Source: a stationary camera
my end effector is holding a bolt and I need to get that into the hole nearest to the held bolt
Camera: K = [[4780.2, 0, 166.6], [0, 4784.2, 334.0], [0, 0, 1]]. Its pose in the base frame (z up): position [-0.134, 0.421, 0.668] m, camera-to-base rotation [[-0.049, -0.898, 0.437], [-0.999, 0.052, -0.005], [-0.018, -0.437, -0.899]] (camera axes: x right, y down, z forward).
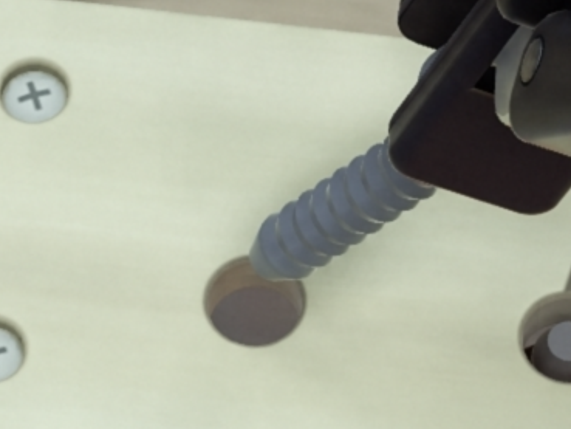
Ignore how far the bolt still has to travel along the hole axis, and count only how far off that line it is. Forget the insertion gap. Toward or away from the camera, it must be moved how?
Toward the camera
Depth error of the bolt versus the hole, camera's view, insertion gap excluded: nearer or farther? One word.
farther
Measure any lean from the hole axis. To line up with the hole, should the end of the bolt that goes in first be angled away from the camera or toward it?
away
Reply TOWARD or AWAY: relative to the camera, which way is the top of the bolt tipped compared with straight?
AWAY
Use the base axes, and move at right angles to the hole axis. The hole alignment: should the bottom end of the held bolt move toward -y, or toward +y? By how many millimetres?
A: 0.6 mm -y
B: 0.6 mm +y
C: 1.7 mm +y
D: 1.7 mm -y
C
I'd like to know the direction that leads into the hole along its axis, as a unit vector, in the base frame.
[0.00, 0.00, -1.00]
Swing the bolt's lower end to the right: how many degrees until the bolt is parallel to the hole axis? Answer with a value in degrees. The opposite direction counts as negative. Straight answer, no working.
38
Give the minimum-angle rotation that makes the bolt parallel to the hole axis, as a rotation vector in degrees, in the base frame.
[-38, -1, 0]
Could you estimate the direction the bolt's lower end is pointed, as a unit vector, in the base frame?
[-0.02, 0.61, -0.79]
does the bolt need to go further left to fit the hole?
yes
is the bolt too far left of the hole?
no
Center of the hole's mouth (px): (254, 300)
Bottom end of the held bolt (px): (266, 260)
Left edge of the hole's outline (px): (206, 300)
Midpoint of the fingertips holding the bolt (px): (464, 107)
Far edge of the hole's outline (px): (254, 257)
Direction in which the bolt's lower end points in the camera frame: [-0.60, 0.39, 0.70]
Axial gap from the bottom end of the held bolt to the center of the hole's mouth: 6.6 mm
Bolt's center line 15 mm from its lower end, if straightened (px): (266, 205)
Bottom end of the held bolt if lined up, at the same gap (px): (254, 277)
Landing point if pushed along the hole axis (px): (266, 283)
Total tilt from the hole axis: 38 degrees
